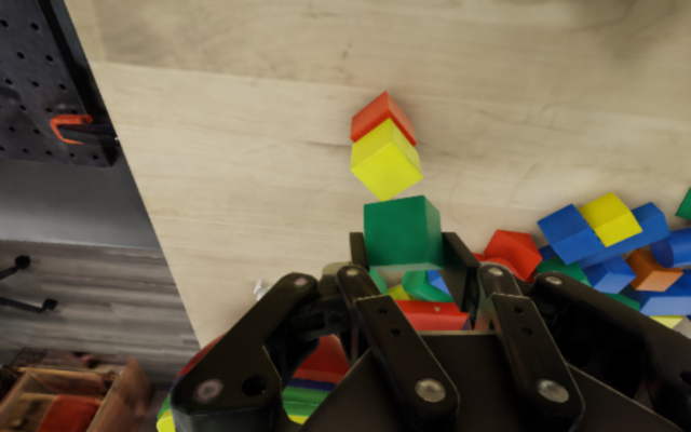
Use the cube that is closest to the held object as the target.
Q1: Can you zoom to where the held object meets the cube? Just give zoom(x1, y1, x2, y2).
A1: zoom(290, 90, 480, 280)
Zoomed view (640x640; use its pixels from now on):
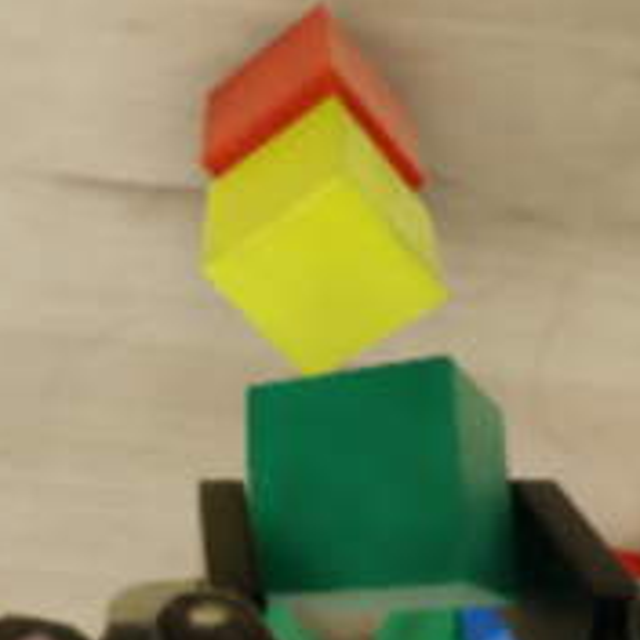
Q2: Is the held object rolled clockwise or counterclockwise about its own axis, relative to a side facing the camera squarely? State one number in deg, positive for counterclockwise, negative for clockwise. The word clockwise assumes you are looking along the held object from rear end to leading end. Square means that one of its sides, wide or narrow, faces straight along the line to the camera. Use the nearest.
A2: 18
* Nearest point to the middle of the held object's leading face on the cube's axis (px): [335, 400]
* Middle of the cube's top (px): [325, 286]
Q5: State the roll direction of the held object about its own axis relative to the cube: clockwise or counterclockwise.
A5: Clockwise
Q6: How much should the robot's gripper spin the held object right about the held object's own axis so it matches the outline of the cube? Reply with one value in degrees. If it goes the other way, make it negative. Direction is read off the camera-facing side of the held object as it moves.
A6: -13
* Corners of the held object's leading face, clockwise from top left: [243, 385], [450, 352], [503, 407], [322, 432]
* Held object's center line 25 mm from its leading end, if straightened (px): [394, 520]
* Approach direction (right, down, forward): [0.05, -0.65, 0.76]
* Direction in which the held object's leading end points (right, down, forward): [-0.01, -0.97, 0.26]
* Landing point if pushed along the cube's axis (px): [363, 283]
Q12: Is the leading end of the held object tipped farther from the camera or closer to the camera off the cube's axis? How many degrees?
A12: Closer, 34 degrees
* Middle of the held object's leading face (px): [378, 397]
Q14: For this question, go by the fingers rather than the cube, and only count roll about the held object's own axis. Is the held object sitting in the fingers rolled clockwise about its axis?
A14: No
